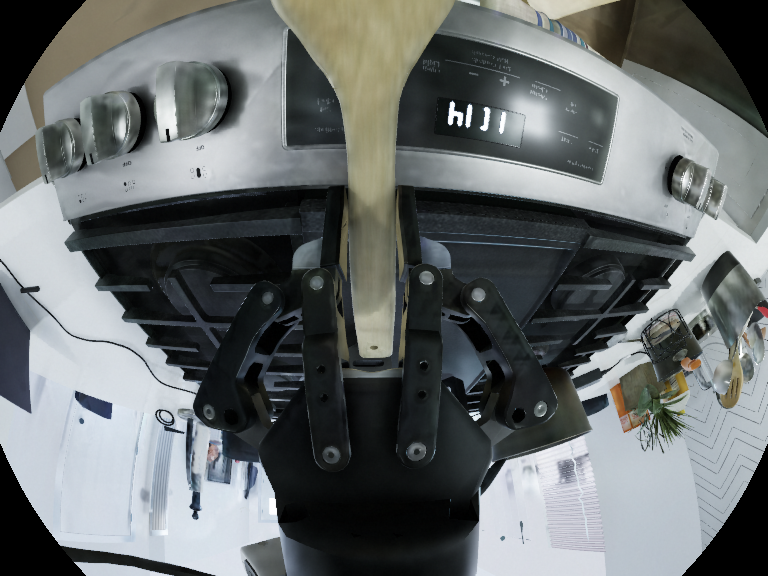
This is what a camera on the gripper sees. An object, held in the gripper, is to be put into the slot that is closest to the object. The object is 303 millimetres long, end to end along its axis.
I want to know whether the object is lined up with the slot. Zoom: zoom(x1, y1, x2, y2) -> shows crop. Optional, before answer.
zoom(340, 280, 450, 390)
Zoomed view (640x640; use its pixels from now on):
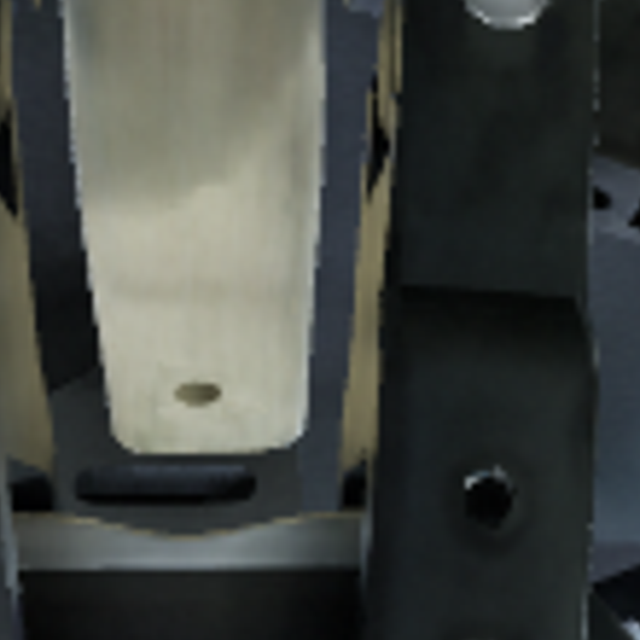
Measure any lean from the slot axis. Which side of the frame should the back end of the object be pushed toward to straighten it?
Right
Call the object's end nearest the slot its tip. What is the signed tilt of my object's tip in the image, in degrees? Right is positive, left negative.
11°
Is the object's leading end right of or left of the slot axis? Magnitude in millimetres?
4.2 mm right
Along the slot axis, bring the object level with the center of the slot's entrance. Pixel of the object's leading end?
(193, 451)
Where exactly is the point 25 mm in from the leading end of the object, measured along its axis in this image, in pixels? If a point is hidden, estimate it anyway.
(205, 349)
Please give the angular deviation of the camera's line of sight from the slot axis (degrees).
11
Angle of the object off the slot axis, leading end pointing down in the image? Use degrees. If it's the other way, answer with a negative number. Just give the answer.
18
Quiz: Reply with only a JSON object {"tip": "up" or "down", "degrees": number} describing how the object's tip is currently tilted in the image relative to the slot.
{"tip": "down", "degrees": 18}
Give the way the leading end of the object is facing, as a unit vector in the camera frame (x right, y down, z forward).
[0.00, 0.65, 0.76]
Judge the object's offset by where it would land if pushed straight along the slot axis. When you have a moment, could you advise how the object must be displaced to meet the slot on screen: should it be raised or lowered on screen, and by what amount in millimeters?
Lowered, 5.2 mm
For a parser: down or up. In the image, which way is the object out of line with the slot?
up
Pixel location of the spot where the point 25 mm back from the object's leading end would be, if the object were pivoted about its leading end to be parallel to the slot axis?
(243, 407)
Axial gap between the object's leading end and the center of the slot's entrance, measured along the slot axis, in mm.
Hard to tell from nearly end-on: about 0 to 21 mm. A look from the side would settle it.
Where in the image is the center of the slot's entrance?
(165, 485)
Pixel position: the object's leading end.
(209, 437)
